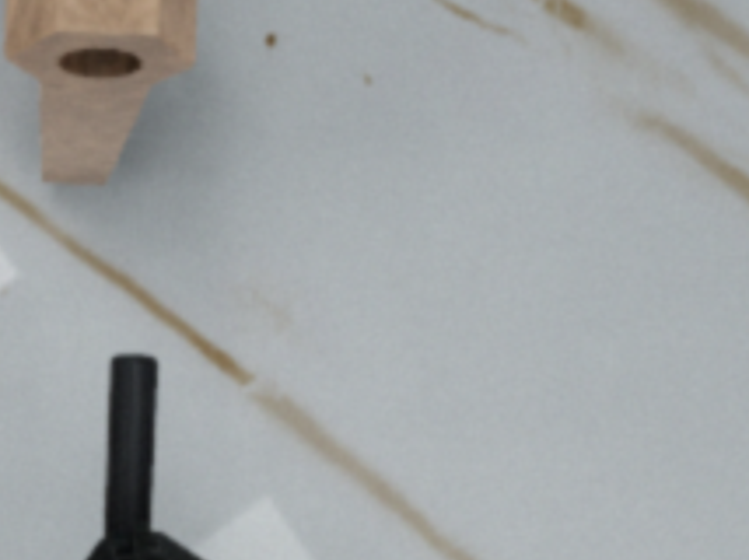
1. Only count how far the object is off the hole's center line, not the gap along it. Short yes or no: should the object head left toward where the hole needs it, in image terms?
Yes

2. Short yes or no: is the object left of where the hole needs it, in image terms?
No

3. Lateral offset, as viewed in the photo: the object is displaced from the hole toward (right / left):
Right
